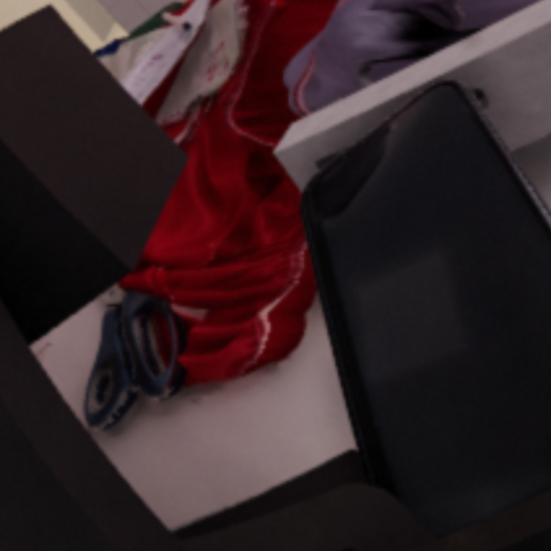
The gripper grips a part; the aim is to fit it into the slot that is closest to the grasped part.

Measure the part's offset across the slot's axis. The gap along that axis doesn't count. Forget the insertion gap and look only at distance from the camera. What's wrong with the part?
Too close to the camera.
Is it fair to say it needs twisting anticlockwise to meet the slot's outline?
No
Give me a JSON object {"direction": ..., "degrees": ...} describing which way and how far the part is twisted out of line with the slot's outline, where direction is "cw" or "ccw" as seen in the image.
{"direction": "ccw", "degrees": 6}
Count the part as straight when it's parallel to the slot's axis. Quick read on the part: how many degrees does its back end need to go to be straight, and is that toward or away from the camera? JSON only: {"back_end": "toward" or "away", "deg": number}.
{"back_end": "toward", "deg": 2}
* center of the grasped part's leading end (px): (375, 134)
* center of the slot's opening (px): (398, 136)
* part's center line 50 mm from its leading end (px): (411, 220)
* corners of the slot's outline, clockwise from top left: (312, 162), (480, 86), (492, 107), (325, 180)
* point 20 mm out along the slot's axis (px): (390, 161)
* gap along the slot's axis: 13 mm
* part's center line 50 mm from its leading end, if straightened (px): (348, 206)
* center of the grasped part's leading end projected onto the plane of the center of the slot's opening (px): (381, 119)
